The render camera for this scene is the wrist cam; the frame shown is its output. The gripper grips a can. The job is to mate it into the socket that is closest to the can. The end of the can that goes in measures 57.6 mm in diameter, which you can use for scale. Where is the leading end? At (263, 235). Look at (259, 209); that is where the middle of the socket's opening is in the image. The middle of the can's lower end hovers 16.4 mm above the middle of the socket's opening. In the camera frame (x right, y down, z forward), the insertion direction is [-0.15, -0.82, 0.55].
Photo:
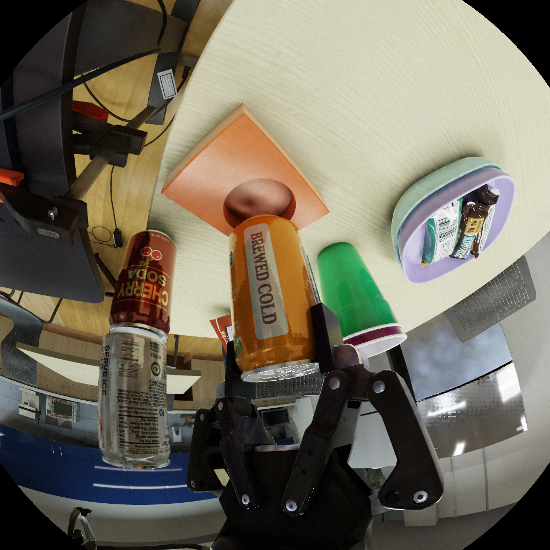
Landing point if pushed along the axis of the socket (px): (260, 221)
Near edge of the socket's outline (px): (255, 178)
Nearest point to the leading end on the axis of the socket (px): (262, 223)
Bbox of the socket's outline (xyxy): [222, 178, 296, 234]
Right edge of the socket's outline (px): (296, 204)
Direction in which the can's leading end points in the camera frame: [-0.16, -0.84, 0.53]
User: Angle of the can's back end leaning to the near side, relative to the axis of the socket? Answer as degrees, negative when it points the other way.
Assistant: -1
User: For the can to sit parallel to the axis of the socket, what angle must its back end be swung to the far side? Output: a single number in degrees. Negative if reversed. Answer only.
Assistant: -1
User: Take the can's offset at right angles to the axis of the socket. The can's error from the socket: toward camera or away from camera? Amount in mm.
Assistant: Away from camera, 14 mm.
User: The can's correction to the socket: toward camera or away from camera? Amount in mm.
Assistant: Toward camera, 14 mm.
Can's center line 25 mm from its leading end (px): (267, 260)
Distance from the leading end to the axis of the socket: 14 mm
